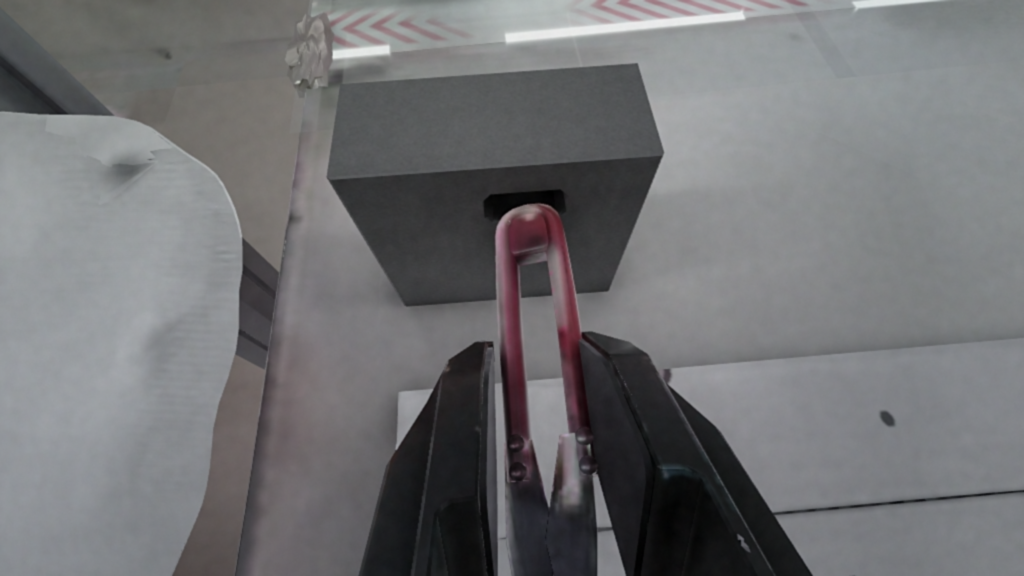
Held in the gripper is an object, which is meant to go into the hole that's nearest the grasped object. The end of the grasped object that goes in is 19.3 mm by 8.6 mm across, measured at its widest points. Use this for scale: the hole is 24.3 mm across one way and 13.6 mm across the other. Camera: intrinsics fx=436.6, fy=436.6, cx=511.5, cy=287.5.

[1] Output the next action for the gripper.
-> Roll the object 13 deg clockwise, as seen from its back end. Then slide it straight in.

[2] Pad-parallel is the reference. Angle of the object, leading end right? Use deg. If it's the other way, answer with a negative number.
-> 0

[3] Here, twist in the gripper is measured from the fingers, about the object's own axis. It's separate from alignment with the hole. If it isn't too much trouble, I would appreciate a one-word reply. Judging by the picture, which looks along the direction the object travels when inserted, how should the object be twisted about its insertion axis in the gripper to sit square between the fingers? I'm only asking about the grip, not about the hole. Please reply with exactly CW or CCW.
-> CW

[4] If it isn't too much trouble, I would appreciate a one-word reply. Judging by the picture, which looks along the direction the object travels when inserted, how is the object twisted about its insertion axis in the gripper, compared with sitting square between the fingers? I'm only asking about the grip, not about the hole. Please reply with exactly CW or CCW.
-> CCW

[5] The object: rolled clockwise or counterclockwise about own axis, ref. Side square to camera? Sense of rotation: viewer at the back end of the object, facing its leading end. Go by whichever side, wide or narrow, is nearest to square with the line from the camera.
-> Counterclockwise

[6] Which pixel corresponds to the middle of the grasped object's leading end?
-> (528, 209)

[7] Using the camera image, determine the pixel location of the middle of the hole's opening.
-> (525, 206)

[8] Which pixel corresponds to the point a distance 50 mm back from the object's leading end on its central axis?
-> (543, 381)

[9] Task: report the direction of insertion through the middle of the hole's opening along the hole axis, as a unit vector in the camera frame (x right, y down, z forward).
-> [-0.07, -0.89, 0.44]

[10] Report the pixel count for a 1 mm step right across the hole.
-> 3.5

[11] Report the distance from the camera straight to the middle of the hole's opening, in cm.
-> 12.8 cm

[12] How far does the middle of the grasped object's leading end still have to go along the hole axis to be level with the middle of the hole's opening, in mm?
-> 1.2 mm

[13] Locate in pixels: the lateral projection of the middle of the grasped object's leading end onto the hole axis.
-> (525, 210)

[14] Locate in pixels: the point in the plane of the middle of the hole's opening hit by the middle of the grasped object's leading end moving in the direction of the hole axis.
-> (527, 206)

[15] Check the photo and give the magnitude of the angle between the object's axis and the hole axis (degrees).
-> 1 deg
